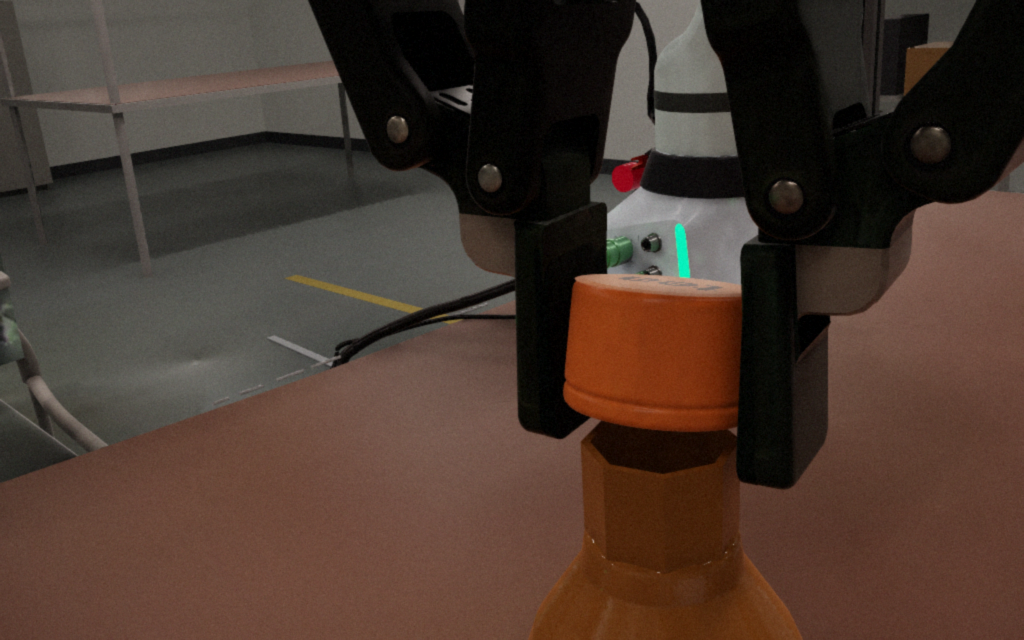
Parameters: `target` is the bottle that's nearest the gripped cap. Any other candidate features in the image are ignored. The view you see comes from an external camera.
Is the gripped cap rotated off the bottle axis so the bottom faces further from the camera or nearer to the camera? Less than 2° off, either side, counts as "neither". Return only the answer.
Nearer

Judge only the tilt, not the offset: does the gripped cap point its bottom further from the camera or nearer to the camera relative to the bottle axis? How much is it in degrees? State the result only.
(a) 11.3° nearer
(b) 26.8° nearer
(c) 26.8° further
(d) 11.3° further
a

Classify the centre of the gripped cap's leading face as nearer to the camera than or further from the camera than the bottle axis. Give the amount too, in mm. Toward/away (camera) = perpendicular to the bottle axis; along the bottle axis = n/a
3 mm further

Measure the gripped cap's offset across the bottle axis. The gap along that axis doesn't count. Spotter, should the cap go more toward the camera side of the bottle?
Yes

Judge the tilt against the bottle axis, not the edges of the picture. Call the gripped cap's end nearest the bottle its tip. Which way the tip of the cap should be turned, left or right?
It should be turned to the right.

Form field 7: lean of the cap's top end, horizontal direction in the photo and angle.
Right, 5.5°

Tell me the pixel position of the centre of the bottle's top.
(659, 440)

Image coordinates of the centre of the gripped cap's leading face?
(656, 408)

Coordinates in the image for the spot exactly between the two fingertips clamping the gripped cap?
(667, 436)

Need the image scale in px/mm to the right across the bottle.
6.2

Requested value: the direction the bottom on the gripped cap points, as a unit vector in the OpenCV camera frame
[-0.06, 0.99, 0.15]

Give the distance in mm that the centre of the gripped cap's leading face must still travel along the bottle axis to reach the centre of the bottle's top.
5 mm

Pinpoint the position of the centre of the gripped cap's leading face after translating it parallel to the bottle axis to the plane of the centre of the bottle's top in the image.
(657, 433)

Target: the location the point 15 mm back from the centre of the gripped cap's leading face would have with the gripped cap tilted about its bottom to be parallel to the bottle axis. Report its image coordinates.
(655, 323)
